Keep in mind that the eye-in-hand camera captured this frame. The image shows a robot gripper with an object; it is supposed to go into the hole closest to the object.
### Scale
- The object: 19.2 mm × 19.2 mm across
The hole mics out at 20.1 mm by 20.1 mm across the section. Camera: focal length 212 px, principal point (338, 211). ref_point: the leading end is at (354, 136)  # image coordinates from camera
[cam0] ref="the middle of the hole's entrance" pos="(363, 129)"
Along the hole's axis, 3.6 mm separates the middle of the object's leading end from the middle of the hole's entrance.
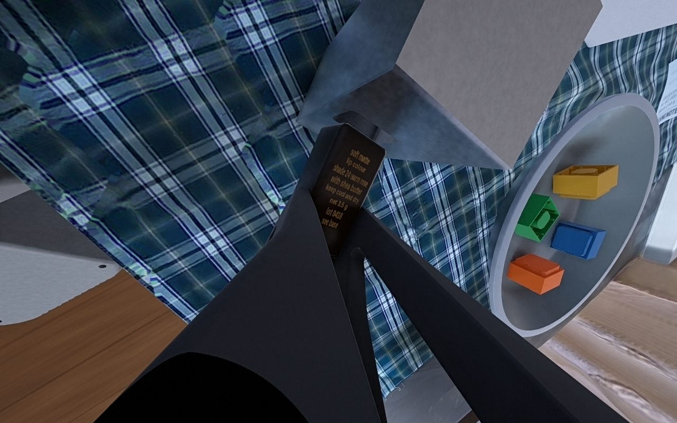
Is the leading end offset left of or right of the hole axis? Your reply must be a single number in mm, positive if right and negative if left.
-2

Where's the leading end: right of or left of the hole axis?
Left

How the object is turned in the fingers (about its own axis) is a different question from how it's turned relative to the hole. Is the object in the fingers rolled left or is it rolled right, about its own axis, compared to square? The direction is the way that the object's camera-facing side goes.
Right

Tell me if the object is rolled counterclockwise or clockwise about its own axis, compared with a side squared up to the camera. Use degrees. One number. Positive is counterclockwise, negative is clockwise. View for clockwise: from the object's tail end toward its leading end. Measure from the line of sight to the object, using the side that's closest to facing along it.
-27

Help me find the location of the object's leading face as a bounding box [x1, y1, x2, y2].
[322, 119, 389, 150]

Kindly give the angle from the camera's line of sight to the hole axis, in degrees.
75 degrees

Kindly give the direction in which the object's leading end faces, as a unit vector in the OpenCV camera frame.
[0.42, -0.91, -0.09]

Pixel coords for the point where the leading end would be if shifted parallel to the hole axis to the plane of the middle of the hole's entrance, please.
(358, 126)
